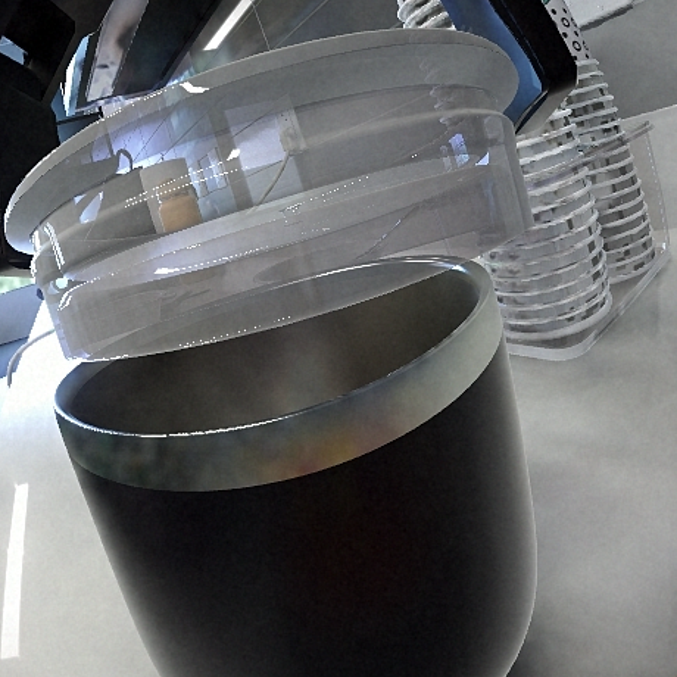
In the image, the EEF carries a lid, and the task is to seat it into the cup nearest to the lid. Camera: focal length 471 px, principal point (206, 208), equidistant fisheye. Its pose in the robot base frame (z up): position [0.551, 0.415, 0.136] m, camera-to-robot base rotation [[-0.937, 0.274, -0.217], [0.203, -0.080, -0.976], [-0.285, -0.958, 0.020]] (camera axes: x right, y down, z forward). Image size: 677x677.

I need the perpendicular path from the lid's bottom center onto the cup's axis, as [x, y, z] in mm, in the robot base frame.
[2.5, -12.5, 0.0]

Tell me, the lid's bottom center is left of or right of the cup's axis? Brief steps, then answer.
Bottom at (297, 292), cup at (266, 323)
Gap along the axis ≈ 6.3 mm
Pushed straight in, it lands at (307, 330)
Its miss has a component of 37.4 px right
Scale that way ≈ 6.03 px/mm
Offset = 37.4 / 6.03 = 6.2 mm
Answer: right

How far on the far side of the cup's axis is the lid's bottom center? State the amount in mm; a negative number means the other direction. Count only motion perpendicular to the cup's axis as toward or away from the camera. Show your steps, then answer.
Bottom at (297, 292), cup at (266, 323)
Gap along the axis ≈ 6.3 mm
Pushed straight in, it lands at (307, 330)
Its miss has a component of 17.6 px closer to the camera
Scale that way ≈ 1.58 px/mm
Offset = 17.6 / 1.58 = 11.1 mm
Answer: -11.1

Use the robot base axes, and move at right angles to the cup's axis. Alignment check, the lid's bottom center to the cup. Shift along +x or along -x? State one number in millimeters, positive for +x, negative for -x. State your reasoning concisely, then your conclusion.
Move right ≈ -6.2 mm, along [-0.95, 0.31, 0.00]
Move farther from the camera ≈ 11.1 mm, along [-0.31, -0.95, 0.00]
x: -6.2 × -0.95 + 11.1 × -0.31 = 2.4 mm
Answer: 2.4

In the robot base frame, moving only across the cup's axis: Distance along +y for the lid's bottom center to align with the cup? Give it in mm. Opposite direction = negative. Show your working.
Move right ≈ -6.2 mm, along [-0.95, 0.31, 0.00]
Move farther from the camera ≈ 11.1 mm, along [-0.31, -0.95, 0.00]
y: -6.2 × 0.31 + 11.1 × -0.95 = -12.5 mm
Answer: -12.5

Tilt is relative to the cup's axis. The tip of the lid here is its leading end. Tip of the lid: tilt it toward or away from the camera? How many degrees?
Away, 8°

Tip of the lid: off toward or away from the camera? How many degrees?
Toward, 8°

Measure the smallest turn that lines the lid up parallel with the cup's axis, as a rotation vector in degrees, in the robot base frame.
[-8, 3, 0]

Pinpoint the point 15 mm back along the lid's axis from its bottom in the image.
(270, 198)

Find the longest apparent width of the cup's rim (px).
434

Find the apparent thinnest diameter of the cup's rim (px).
125

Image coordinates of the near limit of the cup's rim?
(277, 414)

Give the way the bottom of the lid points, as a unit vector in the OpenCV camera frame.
[0.26, 0.95, -0.16]

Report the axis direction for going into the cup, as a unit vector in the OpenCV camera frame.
[0.28, 0.96, -0.02]

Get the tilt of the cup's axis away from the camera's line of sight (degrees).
76

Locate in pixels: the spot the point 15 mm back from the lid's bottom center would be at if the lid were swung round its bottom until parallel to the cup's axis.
(269, 197)
